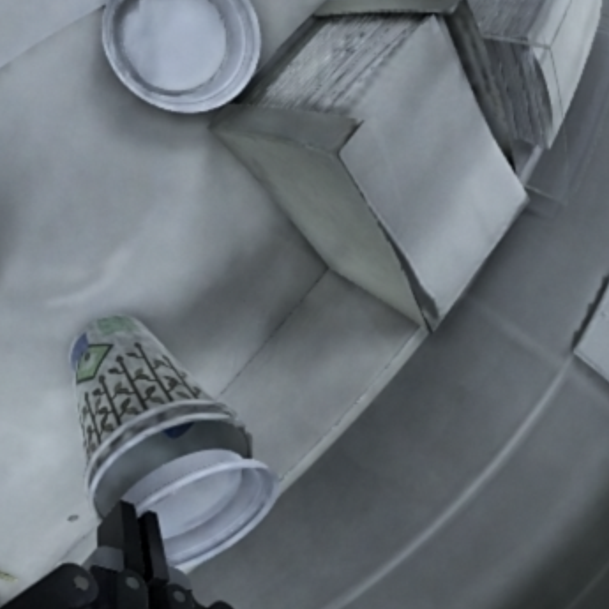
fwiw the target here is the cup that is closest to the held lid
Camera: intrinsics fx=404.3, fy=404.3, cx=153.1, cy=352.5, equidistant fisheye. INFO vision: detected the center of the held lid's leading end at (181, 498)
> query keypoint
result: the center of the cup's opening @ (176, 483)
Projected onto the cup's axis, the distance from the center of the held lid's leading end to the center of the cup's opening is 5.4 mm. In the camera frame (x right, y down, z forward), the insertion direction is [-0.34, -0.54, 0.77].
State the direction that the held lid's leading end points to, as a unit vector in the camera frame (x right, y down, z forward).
[-0.38, -0.56, 0.73]
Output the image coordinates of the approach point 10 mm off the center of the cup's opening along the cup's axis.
(184, 498)
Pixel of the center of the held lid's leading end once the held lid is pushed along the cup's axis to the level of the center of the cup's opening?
(177, 490)
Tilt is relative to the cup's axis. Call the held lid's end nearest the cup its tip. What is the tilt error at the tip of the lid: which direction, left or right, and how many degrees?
Left, 1.8°
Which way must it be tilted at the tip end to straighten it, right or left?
right
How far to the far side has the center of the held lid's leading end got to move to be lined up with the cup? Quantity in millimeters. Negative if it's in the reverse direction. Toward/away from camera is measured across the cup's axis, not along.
-6.8
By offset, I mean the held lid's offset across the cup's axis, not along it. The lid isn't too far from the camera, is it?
Yes, it is.
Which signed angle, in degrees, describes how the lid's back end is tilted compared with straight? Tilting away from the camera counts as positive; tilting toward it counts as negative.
+2.7°
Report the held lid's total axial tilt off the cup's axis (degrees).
3.2°
